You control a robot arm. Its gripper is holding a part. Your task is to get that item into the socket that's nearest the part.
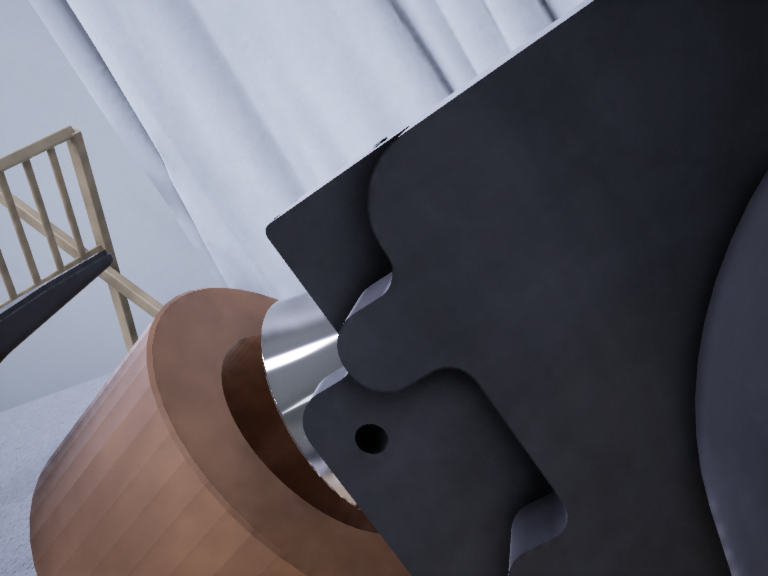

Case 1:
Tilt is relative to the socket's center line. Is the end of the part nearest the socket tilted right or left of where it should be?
left
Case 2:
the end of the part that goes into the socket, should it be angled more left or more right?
right
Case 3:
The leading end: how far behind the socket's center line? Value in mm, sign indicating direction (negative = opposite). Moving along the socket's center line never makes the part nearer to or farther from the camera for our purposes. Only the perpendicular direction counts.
-6.3
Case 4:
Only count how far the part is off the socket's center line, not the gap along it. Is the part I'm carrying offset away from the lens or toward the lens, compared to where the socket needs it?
It's offset toward the lens.
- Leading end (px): (341, 404)
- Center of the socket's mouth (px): (330, 427)
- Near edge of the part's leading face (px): (298, 452)
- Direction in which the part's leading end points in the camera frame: [-0.79, 0.51, 0.33]
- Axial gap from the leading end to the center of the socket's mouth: 8.6 mm
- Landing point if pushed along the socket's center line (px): (314, 434)
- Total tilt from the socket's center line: 16°
